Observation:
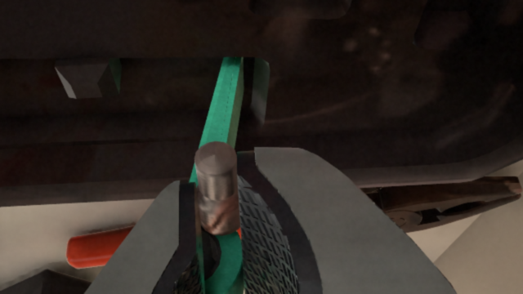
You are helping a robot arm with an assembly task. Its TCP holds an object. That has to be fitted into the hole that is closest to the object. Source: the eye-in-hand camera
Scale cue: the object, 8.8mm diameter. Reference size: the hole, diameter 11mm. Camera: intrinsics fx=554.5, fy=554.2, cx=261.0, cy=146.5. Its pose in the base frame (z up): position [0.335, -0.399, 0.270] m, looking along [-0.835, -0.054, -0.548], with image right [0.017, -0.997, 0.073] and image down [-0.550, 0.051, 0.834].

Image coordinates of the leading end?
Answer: (222, 218)
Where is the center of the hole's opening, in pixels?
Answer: (188, 254)
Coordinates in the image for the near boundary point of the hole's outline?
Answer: (192, 282)
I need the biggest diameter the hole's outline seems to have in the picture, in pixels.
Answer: 59
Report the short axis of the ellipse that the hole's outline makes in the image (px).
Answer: 53
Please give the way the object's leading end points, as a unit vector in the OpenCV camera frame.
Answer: [0.00, 0.63, 0.78]
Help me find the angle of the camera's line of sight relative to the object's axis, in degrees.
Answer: 32
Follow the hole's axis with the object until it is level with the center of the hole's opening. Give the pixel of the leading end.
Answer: (222, 220)
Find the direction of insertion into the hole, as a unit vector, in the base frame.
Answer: [-1.00, -0.01, 0.00]
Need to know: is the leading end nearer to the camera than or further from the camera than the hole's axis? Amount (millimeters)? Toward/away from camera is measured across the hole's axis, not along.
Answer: 5.6 mm further
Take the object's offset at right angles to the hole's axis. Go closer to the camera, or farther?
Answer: Closer.
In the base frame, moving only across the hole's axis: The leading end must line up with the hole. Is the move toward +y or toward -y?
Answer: +y
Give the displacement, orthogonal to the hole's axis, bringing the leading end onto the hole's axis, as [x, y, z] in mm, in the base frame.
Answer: [-0.1, 6.8, 6.7]
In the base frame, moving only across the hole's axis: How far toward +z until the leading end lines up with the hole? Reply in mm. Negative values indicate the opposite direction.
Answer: +6.7
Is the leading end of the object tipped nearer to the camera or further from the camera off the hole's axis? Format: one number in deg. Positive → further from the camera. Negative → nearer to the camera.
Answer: -6
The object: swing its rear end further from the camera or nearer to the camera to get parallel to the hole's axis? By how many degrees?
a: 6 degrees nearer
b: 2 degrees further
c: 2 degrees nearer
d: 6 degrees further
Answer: a
